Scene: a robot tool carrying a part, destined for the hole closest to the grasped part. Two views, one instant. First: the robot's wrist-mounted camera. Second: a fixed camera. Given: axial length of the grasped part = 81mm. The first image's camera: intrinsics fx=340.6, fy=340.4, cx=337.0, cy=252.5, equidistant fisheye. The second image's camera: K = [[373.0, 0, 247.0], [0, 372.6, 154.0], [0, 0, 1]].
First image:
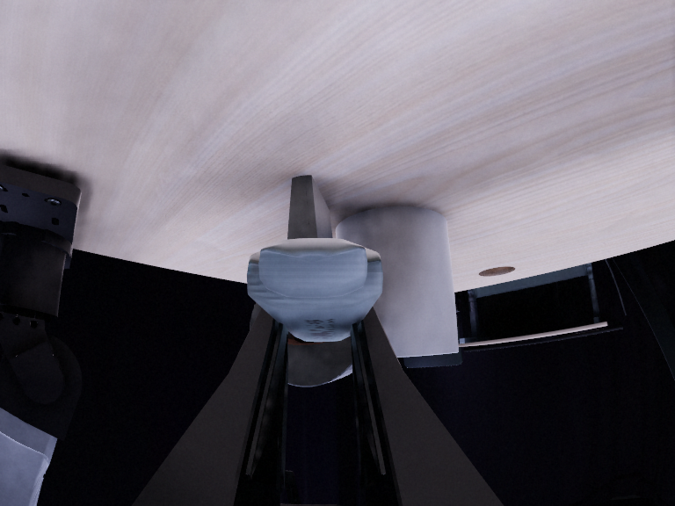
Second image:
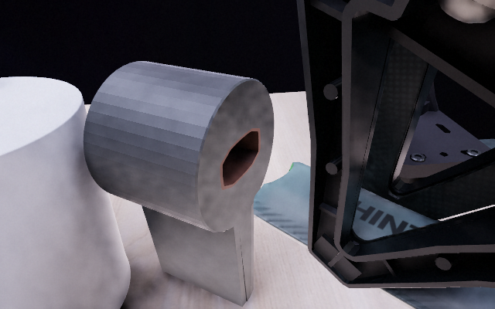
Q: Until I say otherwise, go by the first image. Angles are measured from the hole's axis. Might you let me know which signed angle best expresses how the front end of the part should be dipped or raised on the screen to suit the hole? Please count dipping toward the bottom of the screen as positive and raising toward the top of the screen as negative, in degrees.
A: -2°
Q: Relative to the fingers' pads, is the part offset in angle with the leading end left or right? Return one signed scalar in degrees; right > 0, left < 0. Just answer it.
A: 0
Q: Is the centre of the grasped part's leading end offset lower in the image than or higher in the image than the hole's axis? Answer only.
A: Lower
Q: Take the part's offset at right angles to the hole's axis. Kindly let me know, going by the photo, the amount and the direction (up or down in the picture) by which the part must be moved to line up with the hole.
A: Up, 1.2 mm
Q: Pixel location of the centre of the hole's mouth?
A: (304, 327)
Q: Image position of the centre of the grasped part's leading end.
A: (322, 325)
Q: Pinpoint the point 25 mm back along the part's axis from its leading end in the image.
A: (320, 315)
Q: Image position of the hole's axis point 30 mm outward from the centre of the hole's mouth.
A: (282, 320)
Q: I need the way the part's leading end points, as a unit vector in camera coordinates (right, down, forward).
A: [-0.02, 0.34, 0.94]
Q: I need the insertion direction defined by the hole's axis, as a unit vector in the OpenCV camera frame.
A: [0.18, 0.29, 0.94]
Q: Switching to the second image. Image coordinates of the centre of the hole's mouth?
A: (242, 157)
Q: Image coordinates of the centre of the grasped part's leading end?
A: (277, 188)
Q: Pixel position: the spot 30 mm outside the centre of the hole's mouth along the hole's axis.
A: (322, 178)
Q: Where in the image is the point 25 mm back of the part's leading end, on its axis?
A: (352, 225)
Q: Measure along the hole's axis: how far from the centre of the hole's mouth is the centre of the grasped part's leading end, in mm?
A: 20.1 mm
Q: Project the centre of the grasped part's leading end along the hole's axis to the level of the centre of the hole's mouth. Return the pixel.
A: (222, 172)
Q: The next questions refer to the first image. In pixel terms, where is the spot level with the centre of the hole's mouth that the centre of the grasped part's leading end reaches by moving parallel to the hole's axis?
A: (332, 329)
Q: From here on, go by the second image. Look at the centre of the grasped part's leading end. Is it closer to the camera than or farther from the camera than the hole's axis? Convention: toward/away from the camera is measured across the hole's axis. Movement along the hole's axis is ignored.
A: Closer
